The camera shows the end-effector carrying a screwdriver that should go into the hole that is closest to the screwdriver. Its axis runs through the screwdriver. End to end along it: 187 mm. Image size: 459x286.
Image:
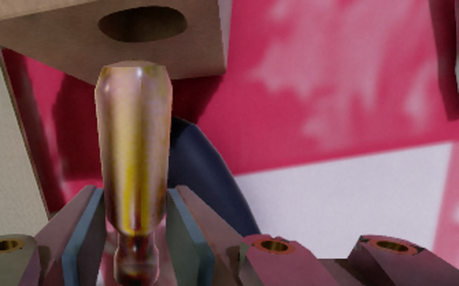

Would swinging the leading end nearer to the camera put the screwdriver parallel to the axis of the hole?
No
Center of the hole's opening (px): [143, 26]
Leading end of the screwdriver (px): [133, 58]
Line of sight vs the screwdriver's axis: 90 deg
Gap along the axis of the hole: 6.5 mm
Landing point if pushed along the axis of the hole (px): [133, 29]
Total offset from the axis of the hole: 3.3 mm
